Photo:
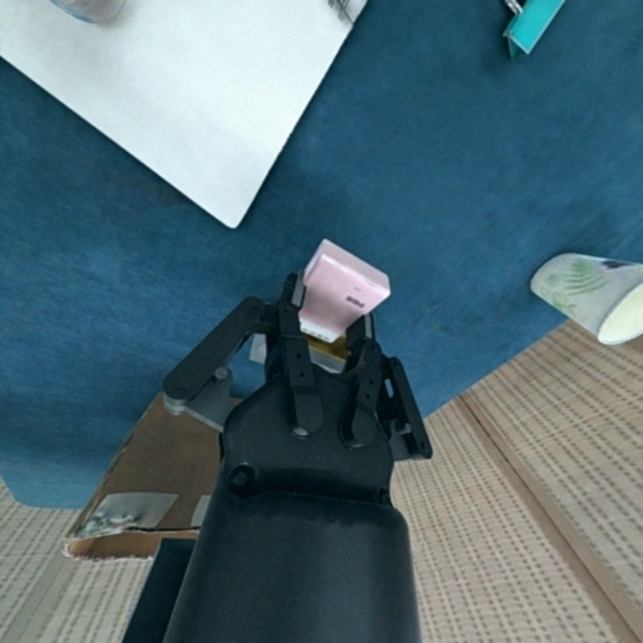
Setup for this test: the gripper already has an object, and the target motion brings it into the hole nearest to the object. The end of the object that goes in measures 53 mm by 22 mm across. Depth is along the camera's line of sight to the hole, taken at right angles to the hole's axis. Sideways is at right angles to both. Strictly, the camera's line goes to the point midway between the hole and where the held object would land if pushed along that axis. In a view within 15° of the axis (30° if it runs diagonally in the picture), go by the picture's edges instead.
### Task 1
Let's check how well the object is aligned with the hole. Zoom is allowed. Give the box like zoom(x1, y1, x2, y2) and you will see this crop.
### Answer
zoom(200, 200, 410, 410)
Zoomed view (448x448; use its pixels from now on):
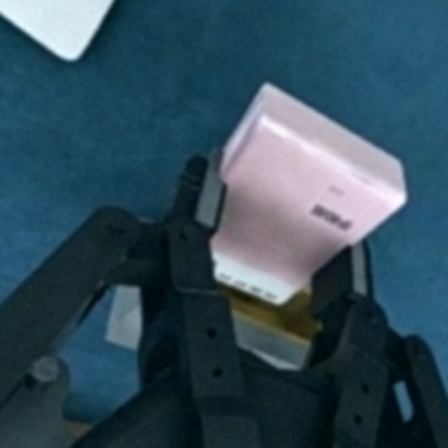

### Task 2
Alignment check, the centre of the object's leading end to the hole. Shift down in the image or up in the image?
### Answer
Down

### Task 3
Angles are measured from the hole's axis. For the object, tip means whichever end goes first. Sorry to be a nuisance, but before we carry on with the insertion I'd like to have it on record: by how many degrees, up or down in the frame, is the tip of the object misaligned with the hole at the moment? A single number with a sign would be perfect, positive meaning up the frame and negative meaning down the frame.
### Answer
-6°

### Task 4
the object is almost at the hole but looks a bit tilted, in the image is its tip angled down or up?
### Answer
its tip is angled down.

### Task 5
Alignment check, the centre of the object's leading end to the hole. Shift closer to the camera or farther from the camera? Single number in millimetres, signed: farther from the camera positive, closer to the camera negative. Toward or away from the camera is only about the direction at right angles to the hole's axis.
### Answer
10.9

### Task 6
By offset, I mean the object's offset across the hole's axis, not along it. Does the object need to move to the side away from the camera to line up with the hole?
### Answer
Yes

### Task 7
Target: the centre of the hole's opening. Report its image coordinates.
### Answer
(271, 299)

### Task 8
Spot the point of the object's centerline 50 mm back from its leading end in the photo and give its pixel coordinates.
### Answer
(294, 190)

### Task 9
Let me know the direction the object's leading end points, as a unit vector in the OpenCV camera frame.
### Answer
[-0.49, 0.52, 0.70]

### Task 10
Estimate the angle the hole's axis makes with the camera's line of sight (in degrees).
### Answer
43 degrees

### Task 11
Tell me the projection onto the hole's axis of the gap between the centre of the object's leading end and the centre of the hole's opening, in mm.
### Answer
3.5 mm

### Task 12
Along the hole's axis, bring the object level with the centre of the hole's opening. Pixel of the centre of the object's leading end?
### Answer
(225, 269)
